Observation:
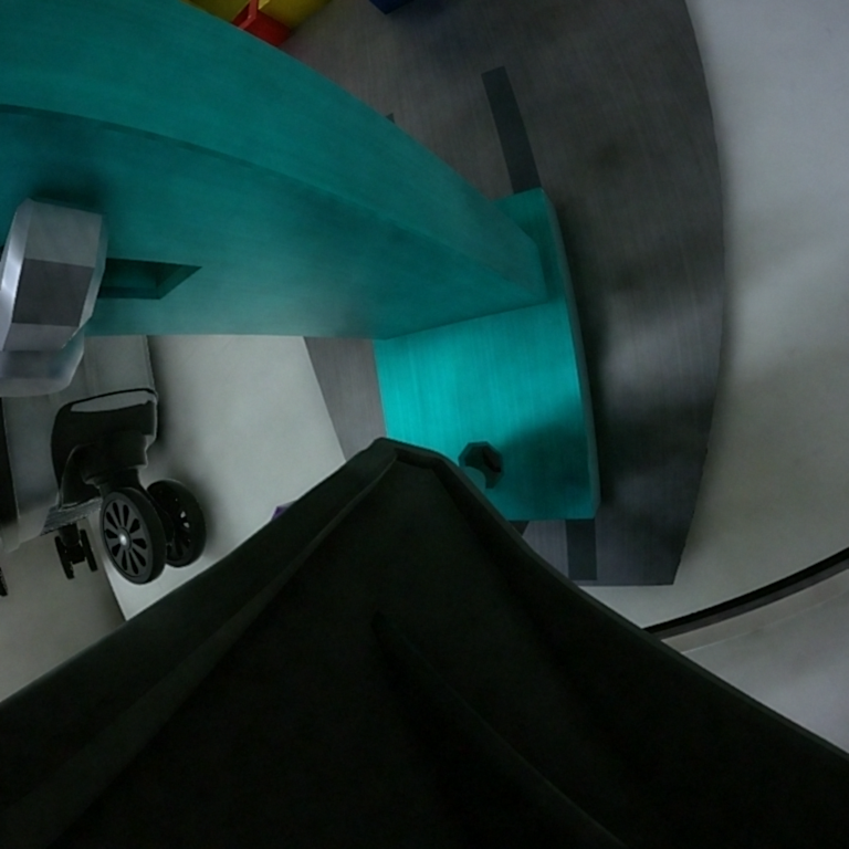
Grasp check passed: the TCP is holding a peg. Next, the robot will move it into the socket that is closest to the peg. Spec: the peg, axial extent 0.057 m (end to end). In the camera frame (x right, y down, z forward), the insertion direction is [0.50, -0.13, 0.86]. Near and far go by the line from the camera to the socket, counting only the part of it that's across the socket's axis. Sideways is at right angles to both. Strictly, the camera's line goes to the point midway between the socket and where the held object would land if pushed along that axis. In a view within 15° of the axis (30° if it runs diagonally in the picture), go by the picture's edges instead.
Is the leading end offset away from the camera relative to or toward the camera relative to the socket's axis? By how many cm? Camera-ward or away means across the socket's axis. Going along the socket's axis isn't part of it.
0.26 cm away

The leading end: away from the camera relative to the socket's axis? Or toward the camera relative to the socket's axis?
away

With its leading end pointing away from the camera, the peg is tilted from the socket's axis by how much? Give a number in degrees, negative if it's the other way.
1
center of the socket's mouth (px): (480, 465)
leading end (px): (476, 479)
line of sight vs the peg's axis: 27 deg
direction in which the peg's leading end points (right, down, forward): [0.49, -0.11, 0.86]
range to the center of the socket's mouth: 10.2 cm

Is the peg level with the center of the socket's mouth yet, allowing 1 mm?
yes
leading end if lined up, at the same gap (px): (479, 466)
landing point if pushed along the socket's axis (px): (477, 479)
